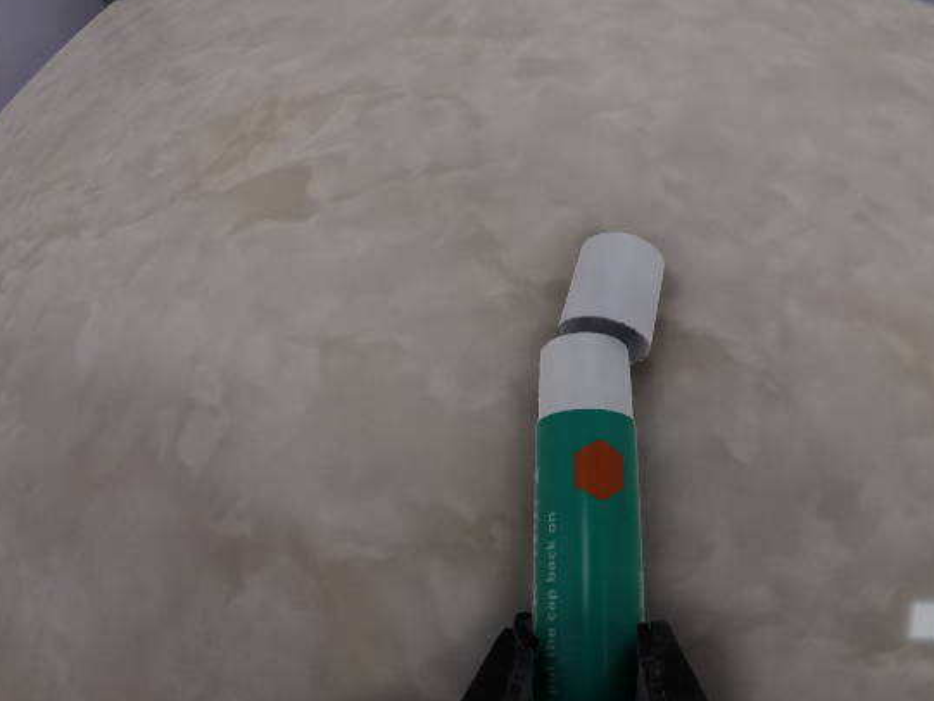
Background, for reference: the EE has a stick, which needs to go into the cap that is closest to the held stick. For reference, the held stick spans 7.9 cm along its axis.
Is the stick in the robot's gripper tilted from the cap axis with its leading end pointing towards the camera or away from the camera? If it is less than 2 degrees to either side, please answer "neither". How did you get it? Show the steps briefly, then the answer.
If it were straight, the stick would be seen about 63° from end-on
It's seen about 62° from end-on
Its back end leans 63 - 62 = 1° towards the camera, so its leading end points away from the camera
So: neither

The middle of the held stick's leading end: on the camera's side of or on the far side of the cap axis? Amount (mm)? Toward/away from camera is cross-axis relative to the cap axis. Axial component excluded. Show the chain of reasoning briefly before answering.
Leading end at [584, 353], cap at [603, 342]
Gap along the axis ≈ 3.3 mm
Pushed straight in, it lands at [587, 339]
Its miss has a component of 1.3 px away from the camera
Scale that way ≈ 2.33 px/mm
Offset = 1.3 / 2.33 = 0.6 mm
So: 0.6 mm to the far side

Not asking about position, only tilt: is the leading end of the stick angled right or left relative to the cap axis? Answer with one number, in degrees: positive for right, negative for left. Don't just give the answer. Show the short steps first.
Leading end at [584, 353]
50 mm back along its center line: [588, 607]
If it were straight, that would be at [519, 599]
The difference has a component of 68.3 px right
At about 5.81 px/mm, that's 68.3 / 5.81 = 11.8 mm
Its back end leans asin(11.8 / 50) = 14° that way, so its leading end points left
So: -14

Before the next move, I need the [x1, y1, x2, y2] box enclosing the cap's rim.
[560, 317, 647, 363]

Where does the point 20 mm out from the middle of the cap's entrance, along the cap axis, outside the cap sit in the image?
[581, 432]

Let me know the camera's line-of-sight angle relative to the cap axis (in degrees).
61

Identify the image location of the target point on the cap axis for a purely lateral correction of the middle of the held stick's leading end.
[599, 355]

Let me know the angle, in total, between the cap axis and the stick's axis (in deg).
14
